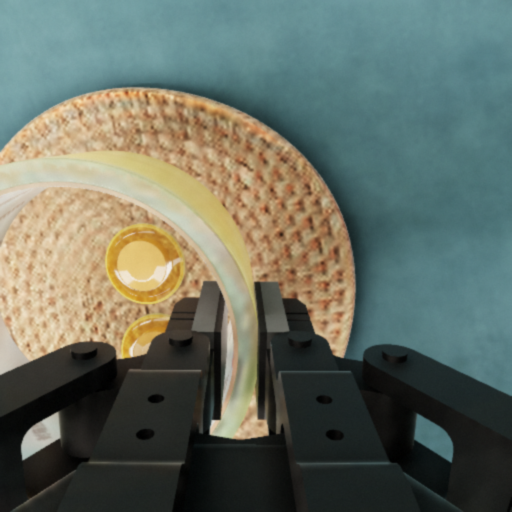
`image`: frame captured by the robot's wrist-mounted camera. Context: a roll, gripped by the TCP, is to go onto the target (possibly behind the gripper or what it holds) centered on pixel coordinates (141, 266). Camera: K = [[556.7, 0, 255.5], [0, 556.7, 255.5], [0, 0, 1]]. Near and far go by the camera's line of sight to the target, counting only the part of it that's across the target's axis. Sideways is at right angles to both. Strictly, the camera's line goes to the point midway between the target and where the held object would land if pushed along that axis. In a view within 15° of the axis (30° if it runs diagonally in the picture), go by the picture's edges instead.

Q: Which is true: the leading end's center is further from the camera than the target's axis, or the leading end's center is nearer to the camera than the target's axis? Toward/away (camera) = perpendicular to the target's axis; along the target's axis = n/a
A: further
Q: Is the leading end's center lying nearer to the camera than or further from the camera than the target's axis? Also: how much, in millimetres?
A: further, 2.2 mm
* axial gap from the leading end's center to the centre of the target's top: 21.9 mm
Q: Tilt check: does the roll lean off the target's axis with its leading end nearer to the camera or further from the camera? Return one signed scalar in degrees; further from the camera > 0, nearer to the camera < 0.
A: +9
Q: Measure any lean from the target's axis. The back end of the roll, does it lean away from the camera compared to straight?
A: No
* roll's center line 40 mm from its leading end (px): (83, 332)
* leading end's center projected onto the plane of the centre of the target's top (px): (139, 274)
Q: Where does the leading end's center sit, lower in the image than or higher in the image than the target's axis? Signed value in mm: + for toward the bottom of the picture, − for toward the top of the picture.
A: +2.4
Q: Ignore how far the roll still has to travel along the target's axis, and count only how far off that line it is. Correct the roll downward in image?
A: No
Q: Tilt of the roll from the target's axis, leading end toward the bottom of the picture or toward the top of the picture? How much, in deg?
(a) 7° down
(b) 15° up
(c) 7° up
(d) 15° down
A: c
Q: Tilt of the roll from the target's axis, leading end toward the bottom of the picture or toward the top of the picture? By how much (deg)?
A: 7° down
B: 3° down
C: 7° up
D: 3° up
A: C
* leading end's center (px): (116, 289)
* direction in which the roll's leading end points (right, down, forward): [-0.04, -0.22, 0.98]
